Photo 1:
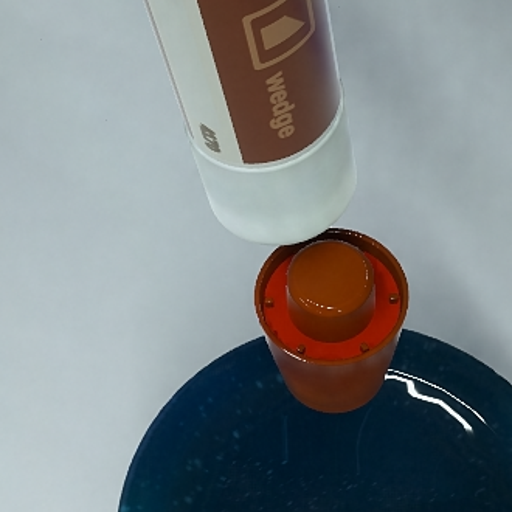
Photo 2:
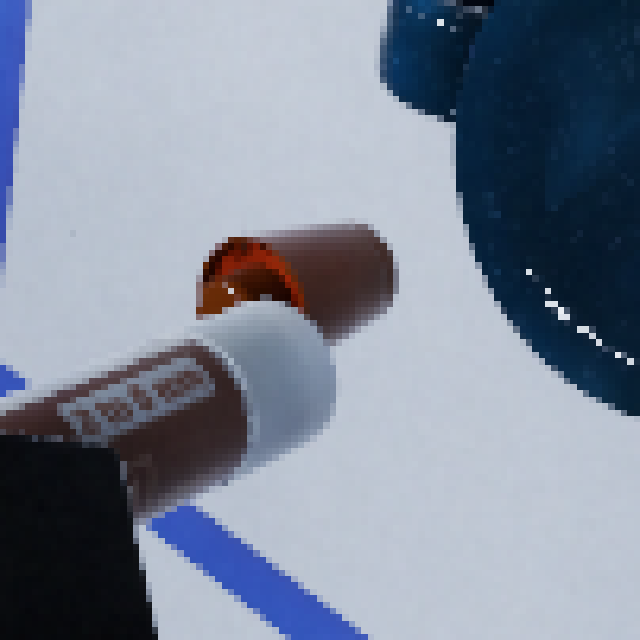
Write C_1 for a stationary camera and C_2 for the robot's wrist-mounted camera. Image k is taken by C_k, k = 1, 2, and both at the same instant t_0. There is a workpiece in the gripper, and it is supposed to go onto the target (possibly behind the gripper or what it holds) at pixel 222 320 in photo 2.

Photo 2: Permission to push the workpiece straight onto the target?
No. Tilt the workpiece's tail end 5° farther from the camera, pivoting on its leading end. Move the workpiece 8.3 mm up in the image and 8.9 mm farther from the camera. Then push it straight on.
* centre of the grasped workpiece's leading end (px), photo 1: (281, 183)
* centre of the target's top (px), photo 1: (329, 274)
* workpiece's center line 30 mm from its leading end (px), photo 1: (242, 23)
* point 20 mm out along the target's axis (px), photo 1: (325, 190)
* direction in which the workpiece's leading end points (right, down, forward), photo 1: [0.25, 0.49, 0.84]
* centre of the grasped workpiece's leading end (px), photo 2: (275, 373)
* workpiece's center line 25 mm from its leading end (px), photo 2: (140, 433)
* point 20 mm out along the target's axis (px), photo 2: (106, 361)
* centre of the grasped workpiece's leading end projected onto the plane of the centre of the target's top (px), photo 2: (293, 366)
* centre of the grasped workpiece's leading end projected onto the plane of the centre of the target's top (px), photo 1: (283, 196)

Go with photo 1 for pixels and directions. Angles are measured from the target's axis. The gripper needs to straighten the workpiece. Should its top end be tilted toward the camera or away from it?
toward

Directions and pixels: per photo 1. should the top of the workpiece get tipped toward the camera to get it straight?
yes
